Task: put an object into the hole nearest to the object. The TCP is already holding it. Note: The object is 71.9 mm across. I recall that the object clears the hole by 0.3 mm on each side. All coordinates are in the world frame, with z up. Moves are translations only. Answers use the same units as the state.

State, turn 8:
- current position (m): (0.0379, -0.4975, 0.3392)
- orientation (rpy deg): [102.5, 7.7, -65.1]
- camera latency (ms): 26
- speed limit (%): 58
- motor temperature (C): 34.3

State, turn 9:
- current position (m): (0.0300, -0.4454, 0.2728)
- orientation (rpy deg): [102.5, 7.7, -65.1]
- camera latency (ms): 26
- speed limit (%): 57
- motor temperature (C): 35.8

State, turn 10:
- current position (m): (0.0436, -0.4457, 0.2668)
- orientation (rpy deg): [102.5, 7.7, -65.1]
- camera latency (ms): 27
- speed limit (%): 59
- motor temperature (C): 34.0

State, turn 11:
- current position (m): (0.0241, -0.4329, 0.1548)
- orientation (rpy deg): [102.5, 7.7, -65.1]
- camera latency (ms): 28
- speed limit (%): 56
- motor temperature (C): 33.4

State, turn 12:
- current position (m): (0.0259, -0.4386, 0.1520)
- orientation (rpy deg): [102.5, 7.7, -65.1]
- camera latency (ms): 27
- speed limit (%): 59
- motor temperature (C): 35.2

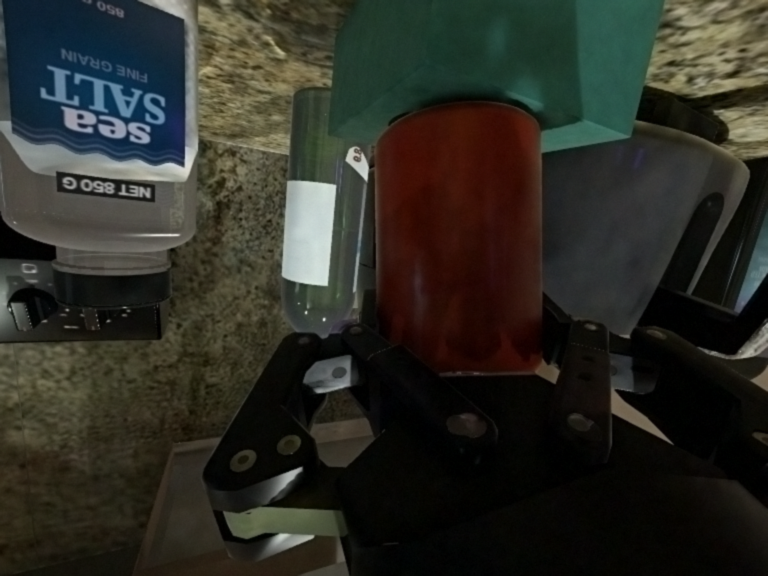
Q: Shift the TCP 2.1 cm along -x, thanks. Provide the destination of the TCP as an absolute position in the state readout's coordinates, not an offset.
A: (0.0049, -0.4386, 0.1520)
